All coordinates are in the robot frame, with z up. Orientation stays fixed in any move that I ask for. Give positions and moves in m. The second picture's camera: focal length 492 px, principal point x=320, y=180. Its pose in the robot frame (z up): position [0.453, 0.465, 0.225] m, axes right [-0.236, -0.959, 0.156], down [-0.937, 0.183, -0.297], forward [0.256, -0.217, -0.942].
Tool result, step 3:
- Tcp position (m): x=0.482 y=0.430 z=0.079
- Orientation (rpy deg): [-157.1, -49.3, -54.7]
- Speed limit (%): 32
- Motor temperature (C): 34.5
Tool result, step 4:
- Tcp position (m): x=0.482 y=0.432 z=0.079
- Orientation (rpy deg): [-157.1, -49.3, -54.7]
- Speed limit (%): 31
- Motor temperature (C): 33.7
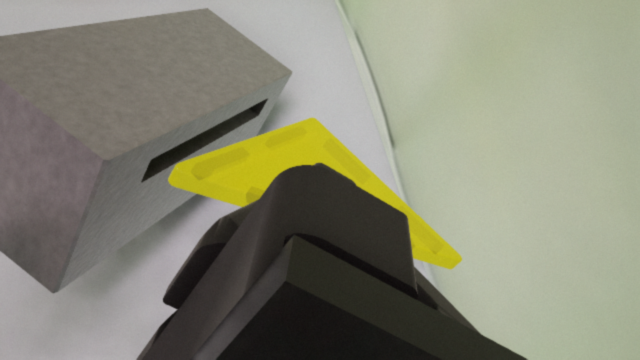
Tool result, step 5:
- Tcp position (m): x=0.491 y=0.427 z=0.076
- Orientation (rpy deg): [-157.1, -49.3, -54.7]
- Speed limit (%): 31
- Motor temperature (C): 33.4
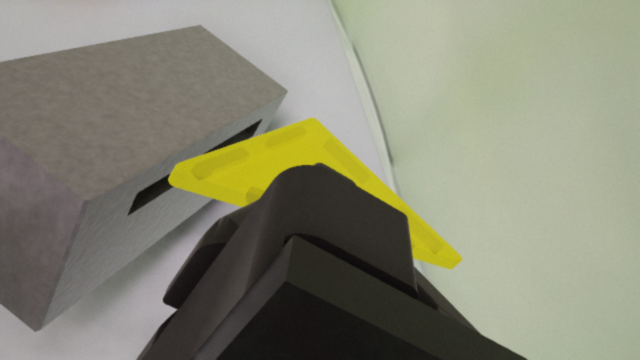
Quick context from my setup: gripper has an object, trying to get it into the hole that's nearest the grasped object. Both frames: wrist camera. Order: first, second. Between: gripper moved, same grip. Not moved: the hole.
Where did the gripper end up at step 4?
x=0.482 y=0.432 z=0.079

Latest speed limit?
31%

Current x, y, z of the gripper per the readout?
x=0.491 y=0.427 z=0.076
